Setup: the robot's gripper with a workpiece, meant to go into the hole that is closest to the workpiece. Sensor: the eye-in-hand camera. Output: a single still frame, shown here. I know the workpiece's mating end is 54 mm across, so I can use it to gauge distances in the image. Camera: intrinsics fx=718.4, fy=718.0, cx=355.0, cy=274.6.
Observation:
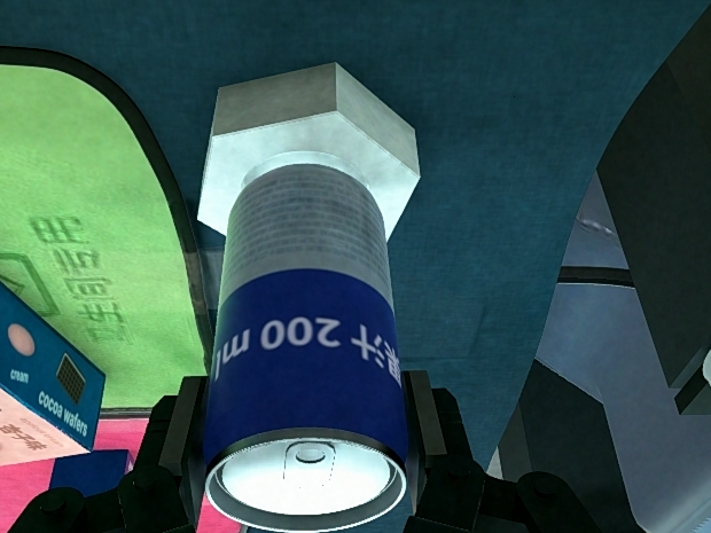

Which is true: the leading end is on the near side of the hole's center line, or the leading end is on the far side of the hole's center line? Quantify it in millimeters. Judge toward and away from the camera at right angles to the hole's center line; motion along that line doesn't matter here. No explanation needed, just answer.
29.1 mm to the near side
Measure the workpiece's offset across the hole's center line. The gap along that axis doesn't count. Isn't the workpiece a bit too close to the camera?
Yes
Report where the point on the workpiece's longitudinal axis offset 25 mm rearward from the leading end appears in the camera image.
[306, 265]
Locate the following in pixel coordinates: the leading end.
[306, 214]
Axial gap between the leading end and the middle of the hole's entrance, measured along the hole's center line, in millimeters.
34.5 mm
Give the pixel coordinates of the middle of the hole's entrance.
[305, 199]
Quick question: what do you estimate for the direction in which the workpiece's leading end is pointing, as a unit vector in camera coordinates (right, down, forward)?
[-0.04, -0.73, 0.68]
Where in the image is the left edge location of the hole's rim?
[238, 198]
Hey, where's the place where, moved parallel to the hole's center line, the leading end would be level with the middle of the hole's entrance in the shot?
[307, 147]
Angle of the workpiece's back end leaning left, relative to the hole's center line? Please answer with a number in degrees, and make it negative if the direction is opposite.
0
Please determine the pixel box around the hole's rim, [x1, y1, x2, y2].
[239, 150, 371, 242]
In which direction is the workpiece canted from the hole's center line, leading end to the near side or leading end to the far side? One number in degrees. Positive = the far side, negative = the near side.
6
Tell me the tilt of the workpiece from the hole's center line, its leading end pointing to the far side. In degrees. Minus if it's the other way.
6
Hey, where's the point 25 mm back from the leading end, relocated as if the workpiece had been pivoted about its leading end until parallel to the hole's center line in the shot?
[306, 271]
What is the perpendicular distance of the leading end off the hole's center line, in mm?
29.1
